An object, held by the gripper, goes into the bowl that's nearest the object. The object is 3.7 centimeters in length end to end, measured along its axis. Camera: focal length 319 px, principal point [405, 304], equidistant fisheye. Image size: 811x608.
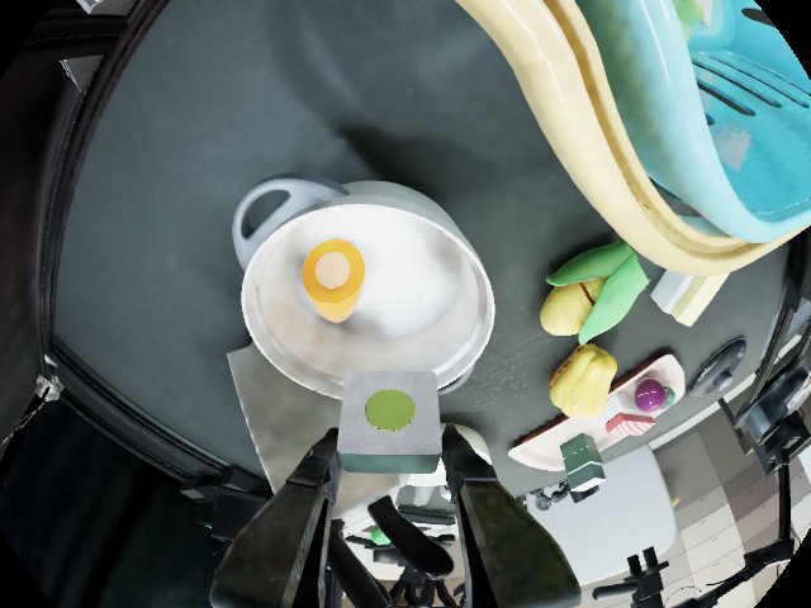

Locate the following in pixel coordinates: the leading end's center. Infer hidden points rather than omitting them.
[391, 385]

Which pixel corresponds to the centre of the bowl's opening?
[365, 328]

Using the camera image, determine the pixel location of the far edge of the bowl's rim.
[363, 400]

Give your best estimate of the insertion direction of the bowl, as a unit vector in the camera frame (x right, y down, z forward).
[-0.01, -0.62, 0.79]

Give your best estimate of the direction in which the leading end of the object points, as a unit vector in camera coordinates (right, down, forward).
[-0.01, -0.65, 0.76]

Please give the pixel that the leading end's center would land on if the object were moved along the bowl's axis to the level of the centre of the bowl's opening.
[392, 351]

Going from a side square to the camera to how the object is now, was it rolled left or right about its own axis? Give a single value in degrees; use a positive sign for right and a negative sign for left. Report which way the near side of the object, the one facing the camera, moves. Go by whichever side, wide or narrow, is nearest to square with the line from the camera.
-1

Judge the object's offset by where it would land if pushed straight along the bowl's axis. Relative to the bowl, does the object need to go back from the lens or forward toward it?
Forward toward the lens, 13.3 mm.

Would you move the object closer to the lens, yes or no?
Yes
